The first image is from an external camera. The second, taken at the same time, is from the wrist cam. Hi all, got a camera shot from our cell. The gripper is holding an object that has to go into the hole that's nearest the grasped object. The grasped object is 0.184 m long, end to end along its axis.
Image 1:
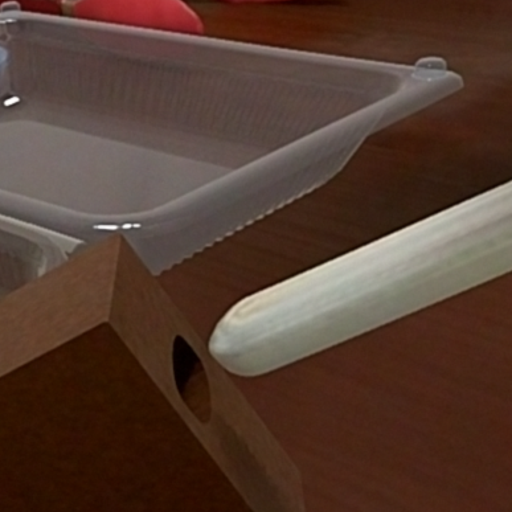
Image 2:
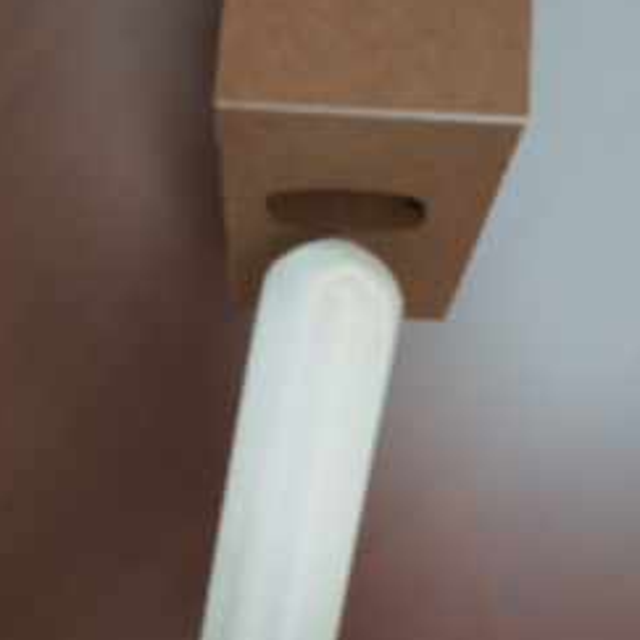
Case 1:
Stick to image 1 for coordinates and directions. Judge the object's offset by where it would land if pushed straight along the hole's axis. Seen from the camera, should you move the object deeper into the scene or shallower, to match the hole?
Deeper
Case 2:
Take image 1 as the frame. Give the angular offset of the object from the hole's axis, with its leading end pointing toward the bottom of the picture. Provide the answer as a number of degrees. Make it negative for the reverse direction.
-3
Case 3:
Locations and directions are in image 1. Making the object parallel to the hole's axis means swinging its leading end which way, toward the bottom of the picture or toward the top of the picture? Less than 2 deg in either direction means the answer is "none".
Down
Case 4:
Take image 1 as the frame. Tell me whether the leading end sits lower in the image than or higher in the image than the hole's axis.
Higher
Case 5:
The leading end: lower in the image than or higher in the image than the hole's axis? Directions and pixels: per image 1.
Higher
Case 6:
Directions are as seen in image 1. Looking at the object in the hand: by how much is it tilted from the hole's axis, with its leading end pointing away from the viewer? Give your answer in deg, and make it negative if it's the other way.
6
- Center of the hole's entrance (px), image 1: (191, 379)
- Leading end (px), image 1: (215, 351)
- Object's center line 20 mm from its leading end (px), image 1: (331, 301)
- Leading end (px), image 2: (342, 245)
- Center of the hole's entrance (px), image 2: (345, 211)
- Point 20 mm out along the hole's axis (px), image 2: (334, 358)
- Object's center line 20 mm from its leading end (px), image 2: (312, 395)
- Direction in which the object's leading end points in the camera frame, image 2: [0.20, -0.96, 0.21]
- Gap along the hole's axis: 6.0 mm
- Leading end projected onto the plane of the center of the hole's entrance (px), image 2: (345, 201)
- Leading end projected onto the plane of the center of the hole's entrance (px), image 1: (182, 367)
